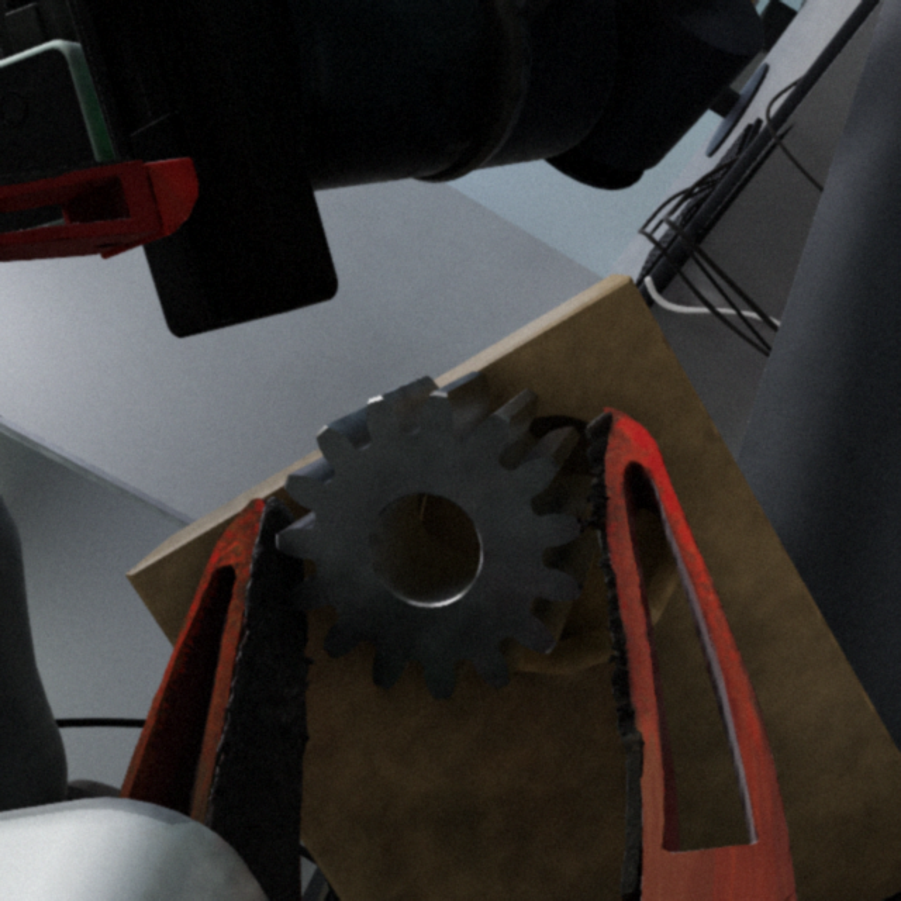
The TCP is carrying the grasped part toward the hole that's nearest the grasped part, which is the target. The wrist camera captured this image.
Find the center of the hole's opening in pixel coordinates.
[548, 547]
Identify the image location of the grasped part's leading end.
[465, 507]
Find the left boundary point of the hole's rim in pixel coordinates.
[414, 546]
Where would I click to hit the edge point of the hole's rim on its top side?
[550, 414]
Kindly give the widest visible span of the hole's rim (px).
267 px
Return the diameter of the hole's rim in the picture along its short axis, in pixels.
257 px
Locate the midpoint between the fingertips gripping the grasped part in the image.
[432, 456]
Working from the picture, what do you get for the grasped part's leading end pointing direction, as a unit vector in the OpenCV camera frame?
[0.23, -0.18, 0.96]
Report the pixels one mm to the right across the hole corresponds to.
6.2
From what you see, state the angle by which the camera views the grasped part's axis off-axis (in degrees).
18°
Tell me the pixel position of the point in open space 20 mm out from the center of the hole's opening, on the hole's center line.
[554, 585]
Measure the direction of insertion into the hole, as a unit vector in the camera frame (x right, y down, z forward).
[0.05, -0.18, 0.98]
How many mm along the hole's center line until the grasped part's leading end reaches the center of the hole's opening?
6 mm
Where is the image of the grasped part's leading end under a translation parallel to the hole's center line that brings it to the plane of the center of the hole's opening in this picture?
[466, 499]
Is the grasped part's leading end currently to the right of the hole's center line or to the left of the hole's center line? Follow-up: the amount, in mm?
left, 13 mm
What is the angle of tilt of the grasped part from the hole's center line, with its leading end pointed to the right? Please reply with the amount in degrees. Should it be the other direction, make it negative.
11
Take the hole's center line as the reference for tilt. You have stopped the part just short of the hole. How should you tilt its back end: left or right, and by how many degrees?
Right, 11°
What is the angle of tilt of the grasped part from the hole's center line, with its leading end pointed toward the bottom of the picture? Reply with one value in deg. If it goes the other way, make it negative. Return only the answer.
0
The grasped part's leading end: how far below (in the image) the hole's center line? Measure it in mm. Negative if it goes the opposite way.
-8
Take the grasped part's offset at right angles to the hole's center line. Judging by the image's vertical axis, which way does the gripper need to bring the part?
Down
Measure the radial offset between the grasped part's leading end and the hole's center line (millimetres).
15 mm
